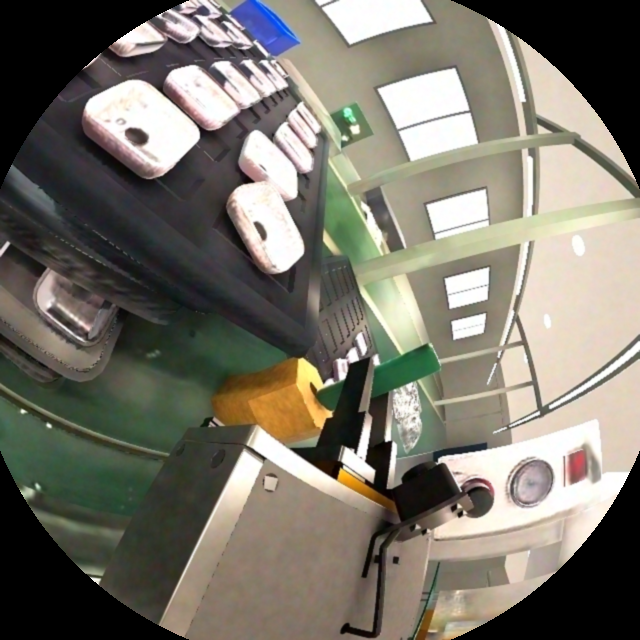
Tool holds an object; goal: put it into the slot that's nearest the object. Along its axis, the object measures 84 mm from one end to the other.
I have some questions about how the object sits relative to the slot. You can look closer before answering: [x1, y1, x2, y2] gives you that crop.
[280, 310, 450, 480]
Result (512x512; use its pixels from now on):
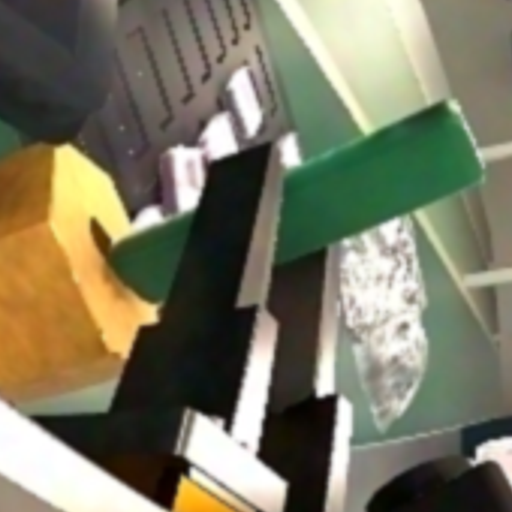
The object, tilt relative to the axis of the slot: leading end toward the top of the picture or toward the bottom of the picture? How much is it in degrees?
1 deg up
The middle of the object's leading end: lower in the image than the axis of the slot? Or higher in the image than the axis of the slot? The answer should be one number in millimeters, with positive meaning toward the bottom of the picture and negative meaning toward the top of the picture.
6.4
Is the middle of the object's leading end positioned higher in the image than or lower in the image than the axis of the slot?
lower
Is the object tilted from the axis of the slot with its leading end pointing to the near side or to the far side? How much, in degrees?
14 deg to the far side
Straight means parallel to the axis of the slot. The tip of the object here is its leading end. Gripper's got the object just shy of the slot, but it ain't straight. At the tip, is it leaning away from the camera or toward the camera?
Away
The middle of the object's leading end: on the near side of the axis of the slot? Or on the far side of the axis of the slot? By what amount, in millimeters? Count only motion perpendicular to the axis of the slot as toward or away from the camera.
Can't tell exactly from this view: probably between 9.0 mm to the near side and 2.0 mm to the far side. I'd look again from closer, or from another side.
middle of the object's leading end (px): (131, 273)
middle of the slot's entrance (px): (110, 253)
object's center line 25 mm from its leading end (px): (222, 241)
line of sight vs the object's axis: 59 deg
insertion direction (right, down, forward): [-0.89, 0.41, 0.17]
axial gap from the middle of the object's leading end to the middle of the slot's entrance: 4.0 mm
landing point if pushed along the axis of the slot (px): (115, 279)
